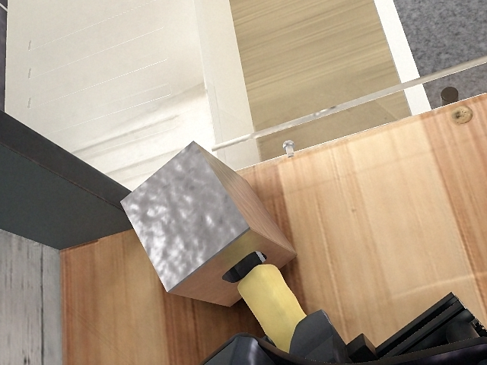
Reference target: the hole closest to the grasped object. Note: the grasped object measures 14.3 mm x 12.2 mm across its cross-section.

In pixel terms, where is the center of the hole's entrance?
(244, 267)
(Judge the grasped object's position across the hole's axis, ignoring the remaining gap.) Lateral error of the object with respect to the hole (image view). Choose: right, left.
Right
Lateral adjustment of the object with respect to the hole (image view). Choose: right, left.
Left
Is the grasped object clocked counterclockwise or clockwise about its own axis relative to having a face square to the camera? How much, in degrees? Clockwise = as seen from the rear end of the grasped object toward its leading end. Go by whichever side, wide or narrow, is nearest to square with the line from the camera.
Counterclockwise, 34°
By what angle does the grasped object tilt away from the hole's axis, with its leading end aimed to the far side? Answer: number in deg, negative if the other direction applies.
-1
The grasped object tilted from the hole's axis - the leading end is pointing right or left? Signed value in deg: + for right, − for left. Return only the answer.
-1
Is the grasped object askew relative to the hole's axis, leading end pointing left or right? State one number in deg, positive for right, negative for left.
-1
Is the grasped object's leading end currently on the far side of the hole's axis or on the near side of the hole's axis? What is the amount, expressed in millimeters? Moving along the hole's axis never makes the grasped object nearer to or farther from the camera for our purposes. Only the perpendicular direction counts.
0 mm
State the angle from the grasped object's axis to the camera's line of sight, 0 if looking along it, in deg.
71°
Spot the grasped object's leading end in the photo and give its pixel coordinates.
(253, 273)
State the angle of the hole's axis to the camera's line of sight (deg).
69°
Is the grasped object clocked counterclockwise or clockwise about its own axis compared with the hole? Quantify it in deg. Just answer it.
Counterclockwise, 20°
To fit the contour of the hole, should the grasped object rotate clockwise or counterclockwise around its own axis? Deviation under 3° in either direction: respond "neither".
Clockwise
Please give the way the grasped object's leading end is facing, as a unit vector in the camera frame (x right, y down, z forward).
[-0.51, -0.73, 0.46]
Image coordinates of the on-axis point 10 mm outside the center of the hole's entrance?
(258, 290)
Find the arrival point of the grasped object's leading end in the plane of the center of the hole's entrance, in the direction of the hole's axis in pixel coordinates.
(248, 264)
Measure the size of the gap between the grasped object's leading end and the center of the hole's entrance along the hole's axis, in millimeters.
4 mm
